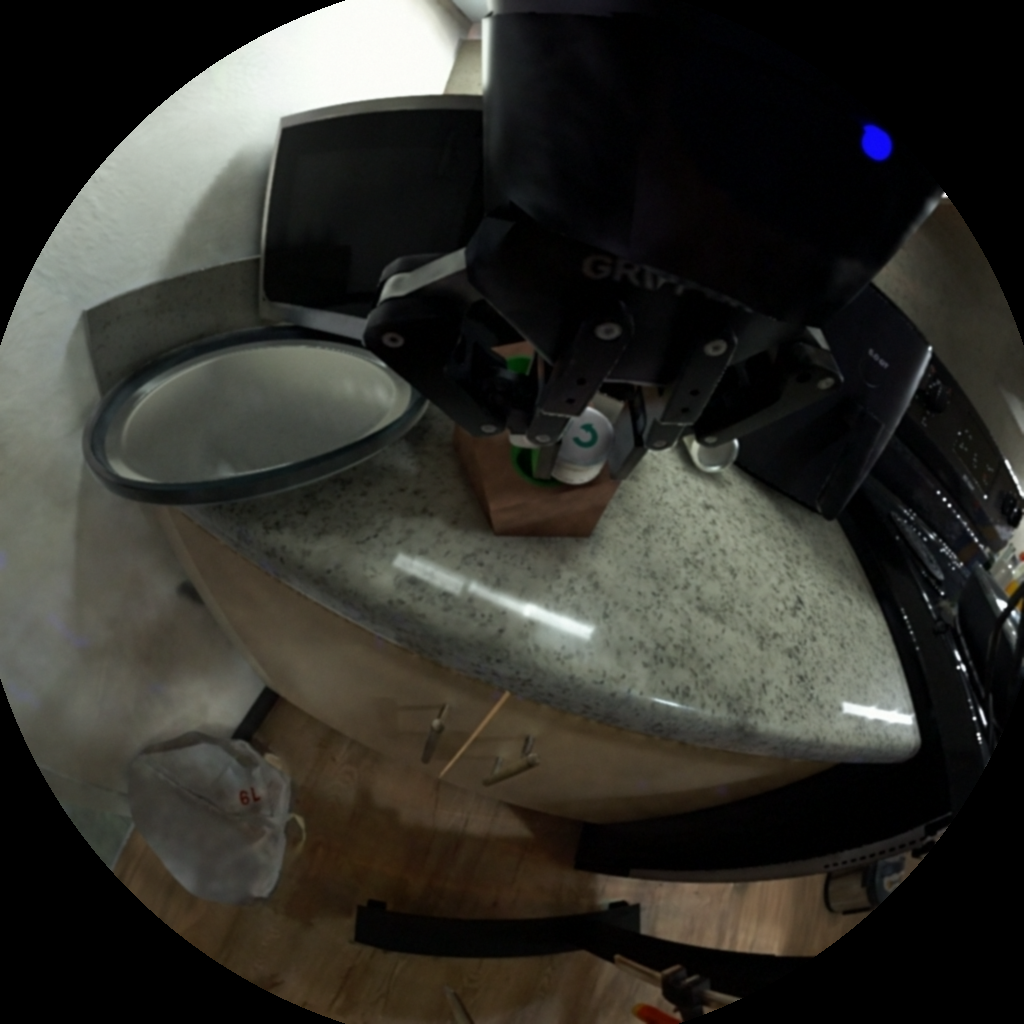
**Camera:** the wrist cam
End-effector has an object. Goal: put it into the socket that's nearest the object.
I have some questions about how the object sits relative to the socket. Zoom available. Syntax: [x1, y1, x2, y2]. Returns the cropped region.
[480, 370, 690, 580]
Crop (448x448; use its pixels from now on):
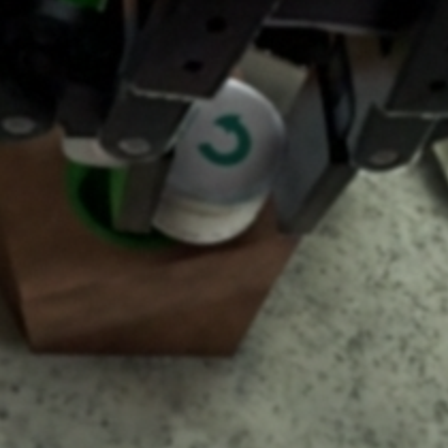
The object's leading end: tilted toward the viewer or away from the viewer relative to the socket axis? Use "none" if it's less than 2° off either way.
Away
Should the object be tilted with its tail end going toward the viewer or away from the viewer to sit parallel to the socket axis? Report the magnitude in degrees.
Away, 5°
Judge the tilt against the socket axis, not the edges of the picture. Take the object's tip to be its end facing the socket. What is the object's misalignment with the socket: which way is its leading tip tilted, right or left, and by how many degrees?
Left, 4 degrees
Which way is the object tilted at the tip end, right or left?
Left
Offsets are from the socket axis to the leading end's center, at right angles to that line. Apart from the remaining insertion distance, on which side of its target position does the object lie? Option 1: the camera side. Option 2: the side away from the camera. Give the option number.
1
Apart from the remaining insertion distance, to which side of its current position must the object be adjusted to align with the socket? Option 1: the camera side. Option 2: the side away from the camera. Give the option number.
2
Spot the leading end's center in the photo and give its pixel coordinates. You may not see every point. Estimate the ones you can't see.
(197, 179)
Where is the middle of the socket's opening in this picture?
(143, 178)
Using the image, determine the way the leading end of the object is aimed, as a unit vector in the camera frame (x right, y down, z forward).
[-0.02, 0.23, 0.97]
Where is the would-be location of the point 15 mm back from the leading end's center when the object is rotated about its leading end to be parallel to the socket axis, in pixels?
(205, 146)
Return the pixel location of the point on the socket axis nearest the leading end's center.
(145, 163)
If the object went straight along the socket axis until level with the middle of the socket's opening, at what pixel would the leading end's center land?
(193, 194)
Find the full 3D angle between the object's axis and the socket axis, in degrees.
6°
